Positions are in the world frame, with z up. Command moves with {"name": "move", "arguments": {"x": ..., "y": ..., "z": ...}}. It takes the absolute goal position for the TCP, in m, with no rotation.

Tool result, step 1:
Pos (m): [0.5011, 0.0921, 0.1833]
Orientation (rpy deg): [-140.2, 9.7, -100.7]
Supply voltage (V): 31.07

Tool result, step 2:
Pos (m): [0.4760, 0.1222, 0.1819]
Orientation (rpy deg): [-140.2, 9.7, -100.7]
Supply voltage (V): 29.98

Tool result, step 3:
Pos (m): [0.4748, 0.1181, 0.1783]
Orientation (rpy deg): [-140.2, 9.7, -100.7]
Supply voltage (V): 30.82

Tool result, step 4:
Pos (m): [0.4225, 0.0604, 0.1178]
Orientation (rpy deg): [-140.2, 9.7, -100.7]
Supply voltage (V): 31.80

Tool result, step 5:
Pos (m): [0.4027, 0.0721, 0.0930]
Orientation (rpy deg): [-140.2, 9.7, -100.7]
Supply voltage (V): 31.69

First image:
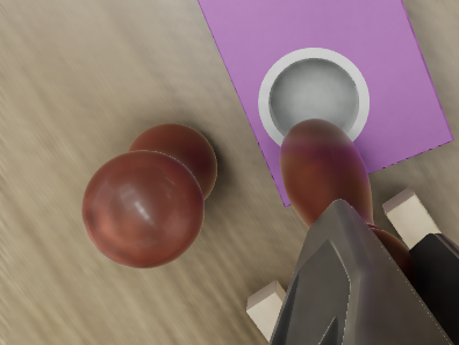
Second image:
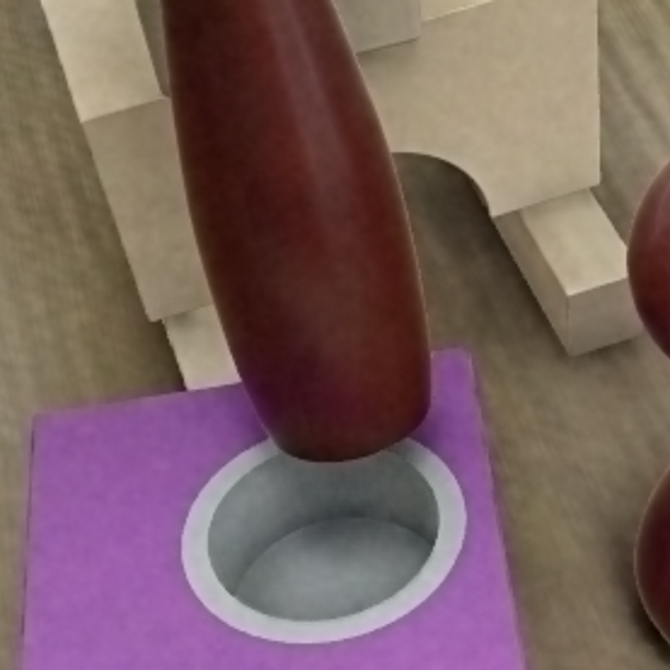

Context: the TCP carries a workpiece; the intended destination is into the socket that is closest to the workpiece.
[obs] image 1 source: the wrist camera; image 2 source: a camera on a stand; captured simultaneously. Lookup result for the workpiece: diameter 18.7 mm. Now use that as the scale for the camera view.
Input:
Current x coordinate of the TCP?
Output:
0.4027
